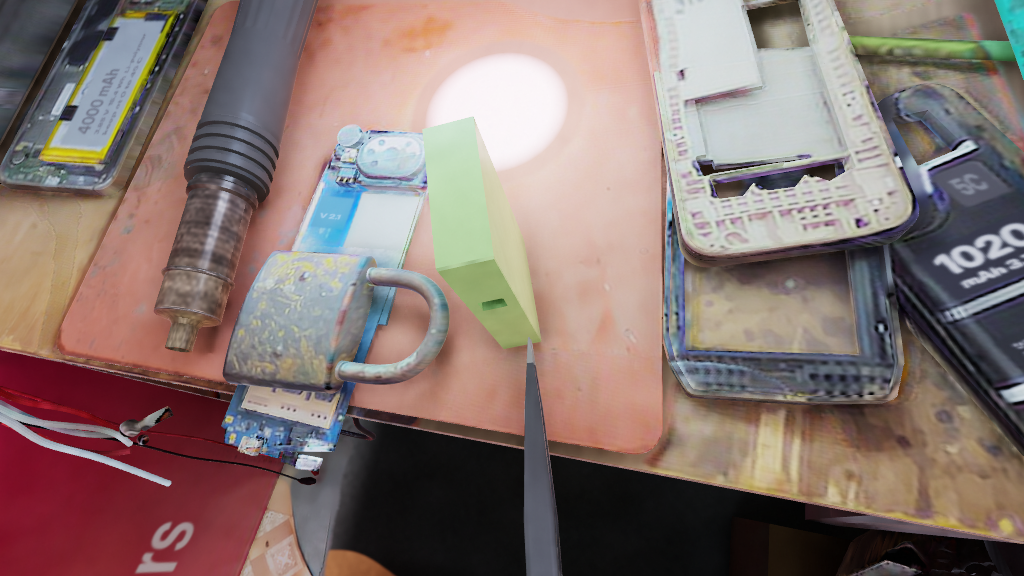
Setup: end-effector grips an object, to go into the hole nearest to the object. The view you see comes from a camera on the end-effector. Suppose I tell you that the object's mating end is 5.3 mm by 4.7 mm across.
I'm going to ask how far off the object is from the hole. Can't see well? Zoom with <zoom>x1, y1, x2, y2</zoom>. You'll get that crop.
<zoom>420, 240, 640, 460</zoom>
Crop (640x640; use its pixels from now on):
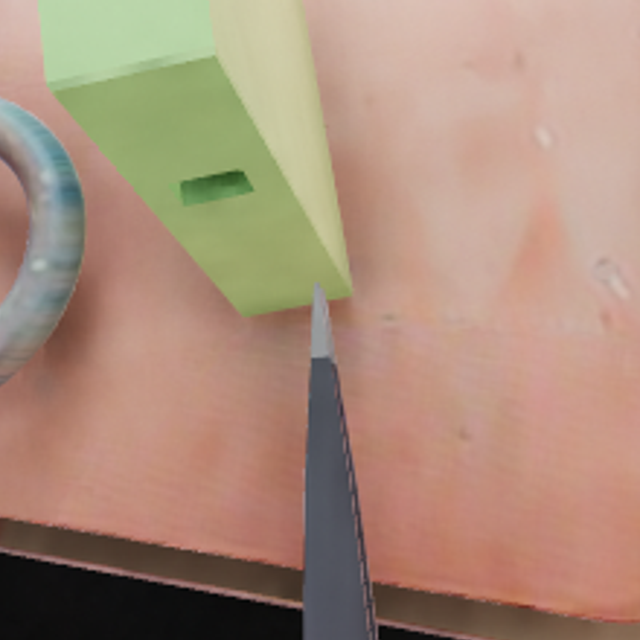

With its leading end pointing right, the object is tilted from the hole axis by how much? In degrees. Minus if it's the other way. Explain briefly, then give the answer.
Leading end at (319, 286)
20 mm back along its center line: (332, 509)
If it were straight, that would be at (355, 507)
The difference has a component of 22.9 px left
At about 11.65 px/mm, that's 22.9 / 11.65 = 2.0 mm
Its tail end leans asin(2.0 / 20) = 6° that way, so its leading end points right
=> 6

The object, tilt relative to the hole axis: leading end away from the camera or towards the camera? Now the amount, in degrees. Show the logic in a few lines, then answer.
Leading end at (319, 286)
20 mm back along its center line: (332, 509)
If it were straight, that would be at (355, 507)
The difference has a component of 0.5 px towards the camera
At about 1.9 px/mm, that's 0.5 / 1.9 = 0.3 mm
Its tail end leans asin(0.3 / 20) = 1° that way, so its leading end points away from the camera
=> 1° away

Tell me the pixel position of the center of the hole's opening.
(212, 188)

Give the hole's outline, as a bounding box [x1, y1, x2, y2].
[166, 168, 256, 207]

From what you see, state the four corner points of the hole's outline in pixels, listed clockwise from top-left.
(166, 184), (241, 168), (256, 191), (184, 207)

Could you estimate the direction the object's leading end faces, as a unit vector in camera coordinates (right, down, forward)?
[-0.04, -0.92, 0.40]

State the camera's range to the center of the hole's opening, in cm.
14.6 cm

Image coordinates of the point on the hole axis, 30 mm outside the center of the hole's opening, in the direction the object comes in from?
(256, 506)

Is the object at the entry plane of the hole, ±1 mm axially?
no

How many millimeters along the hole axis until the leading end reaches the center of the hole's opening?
11.7 mm

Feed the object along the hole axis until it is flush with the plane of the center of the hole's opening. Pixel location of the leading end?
(299, 168)

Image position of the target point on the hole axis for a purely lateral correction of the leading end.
(228, 305)
